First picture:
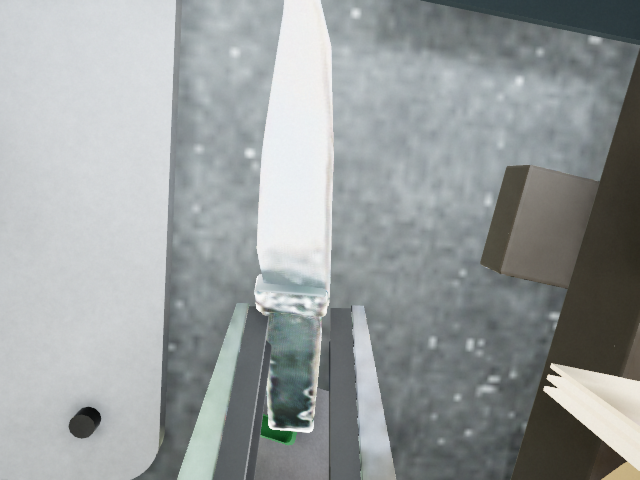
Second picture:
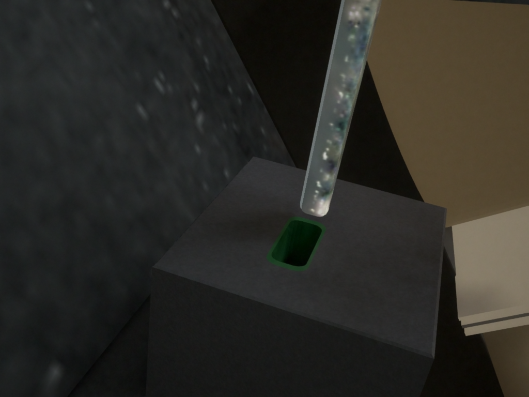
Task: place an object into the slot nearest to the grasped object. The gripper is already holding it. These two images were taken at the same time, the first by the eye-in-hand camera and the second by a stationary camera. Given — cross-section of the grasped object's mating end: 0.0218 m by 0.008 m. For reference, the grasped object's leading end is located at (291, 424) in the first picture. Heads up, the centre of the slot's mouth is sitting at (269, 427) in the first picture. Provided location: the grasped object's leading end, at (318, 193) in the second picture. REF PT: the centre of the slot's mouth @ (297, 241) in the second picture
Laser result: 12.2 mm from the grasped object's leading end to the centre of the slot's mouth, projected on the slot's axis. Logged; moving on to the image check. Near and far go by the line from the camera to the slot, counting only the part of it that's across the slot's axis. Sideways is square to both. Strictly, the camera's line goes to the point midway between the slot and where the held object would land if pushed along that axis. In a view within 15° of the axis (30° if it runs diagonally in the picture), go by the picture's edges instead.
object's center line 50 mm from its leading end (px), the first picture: (291, 368)
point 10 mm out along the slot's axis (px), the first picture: (274, 418)
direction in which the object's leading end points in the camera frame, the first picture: [-0.04, 0.73, 0.68]
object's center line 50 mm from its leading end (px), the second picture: (355, 34)
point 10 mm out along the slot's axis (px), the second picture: (303, 212)
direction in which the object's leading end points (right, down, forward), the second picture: [-0.10, 0.72, 0.69]
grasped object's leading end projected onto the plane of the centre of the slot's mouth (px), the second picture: (310, 229)
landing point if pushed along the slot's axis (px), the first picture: (285, 435)
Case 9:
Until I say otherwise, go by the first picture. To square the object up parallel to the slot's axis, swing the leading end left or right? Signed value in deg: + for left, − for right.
+13
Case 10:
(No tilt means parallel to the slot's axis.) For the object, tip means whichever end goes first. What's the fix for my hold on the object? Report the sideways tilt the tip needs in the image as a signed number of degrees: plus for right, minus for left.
-13°
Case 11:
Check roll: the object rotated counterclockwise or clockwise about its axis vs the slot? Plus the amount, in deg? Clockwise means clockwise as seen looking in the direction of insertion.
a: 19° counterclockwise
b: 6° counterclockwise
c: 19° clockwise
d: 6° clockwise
b
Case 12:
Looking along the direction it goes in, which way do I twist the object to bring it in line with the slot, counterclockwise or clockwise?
Twist it 6° clockwise.
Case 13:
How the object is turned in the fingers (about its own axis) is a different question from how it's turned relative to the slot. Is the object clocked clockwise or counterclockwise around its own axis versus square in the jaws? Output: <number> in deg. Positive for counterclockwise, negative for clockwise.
-3
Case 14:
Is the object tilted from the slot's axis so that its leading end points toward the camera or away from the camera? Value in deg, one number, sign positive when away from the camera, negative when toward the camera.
+6
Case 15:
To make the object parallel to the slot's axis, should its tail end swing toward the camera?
no
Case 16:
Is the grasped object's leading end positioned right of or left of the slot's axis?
right
